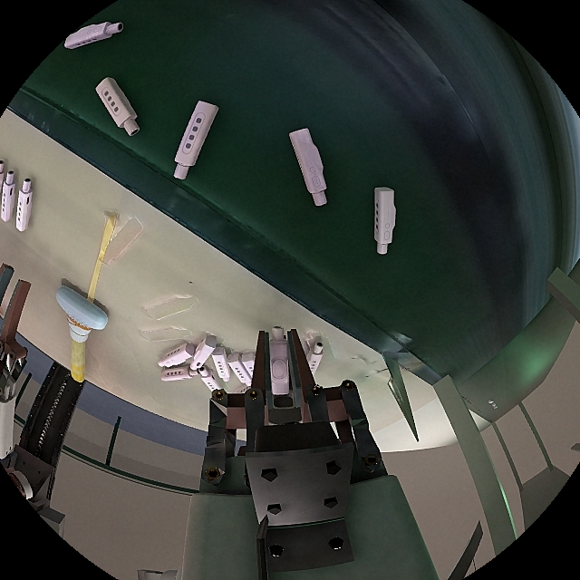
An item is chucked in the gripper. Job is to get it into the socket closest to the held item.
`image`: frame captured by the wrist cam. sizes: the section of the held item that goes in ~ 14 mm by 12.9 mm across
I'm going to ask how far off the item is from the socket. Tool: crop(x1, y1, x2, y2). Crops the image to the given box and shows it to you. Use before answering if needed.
crop(230, 320, 330, 420)
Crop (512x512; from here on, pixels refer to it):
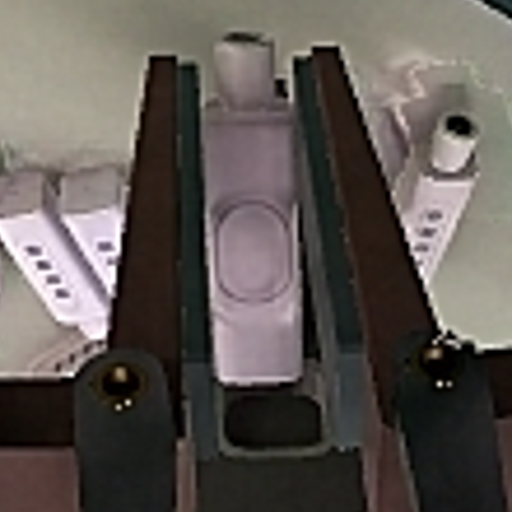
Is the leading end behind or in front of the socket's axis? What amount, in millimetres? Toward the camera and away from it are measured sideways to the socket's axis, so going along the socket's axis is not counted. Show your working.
Leading end at x=259, y=365, socket at x=274, y=407
Gap along the axis ≈ 4.7 mm
Pushed straight in, it lands at x=259, y=379
Its miss has a component of 28.9 px away from the viewer
Scale that way ≈ 5.19 px/mm
Offset = 28.9 / 5.19 = 5.6 mm
Final answer: 5.6 mm behind
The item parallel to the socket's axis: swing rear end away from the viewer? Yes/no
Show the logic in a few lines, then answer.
Leading end at x=259, y=365
50 mm back along its center line: x=245, y=80
If it were straight, that would be at x=255, y=181
The difference has a component of 128.9 px away from the viewer
At about 5.36 px/mm, that's 128.9 / 5.36 = 24.0 mm
Its rear end leans asin(24.0 / 50) = 29° that way, so its leading end points toward the viewer
Final answer: no
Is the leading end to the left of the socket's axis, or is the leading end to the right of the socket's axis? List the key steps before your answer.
Leading end at x=259, y=365, socket at x=274, y=407
Gap along the axis ≈ 4.7 mm
Pushed straight in, it lands at x=259, y=379
Its miss has a component of 13.9 px to the left
Scale that way ≈ 6.08 px/mm
Offset = 13.9 / 6.08 = 2.3 mm
Final answer: left
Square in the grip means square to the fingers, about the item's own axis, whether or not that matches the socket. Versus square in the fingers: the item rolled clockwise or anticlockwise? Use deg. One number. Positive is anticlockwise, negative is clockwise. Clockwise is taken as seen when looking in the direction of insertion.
-3
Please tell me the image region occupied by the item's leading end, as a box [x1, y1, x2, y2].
[216, 345, 303, 387]
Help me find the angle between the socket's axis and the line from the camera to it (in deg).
27
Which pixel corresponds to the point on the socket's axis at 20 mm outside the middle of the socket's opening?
x=273, y=348
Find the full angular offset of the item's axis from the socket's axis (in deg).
29
